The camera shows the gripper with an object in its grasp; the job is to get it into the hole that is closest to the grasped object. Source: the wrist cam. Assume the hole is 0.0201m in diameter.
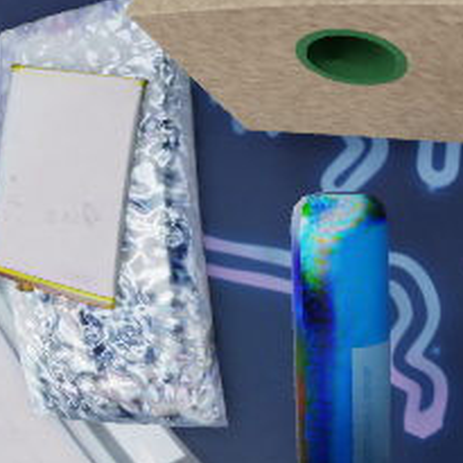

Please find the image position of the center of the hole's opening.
[351, 59]
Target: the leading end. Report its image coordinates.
[339, 191]
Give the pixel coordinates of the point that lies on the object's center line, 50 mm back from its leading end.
[342, 429]
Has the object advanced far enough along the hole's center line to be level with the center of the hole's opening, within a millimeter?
no
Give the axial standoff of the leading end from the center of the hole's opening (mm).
30 mm
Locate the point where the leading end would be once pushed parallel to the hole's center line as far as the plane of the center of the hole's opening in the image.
[361, 60]
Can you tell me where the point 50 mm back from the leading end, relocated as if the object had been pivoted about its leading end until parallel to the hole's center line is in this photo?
[297, 441]
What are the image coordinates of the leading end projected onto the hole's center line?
[328, 190]
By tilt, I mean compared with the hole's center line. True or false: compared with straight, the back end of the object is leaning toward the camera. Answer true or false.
false
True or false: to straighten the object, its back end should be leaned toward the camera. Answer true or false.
true
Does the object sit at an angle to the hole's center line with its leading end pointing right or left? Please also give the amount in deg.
left, 10°
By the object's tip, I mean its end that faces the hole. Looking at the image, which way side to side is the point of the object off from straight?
Left
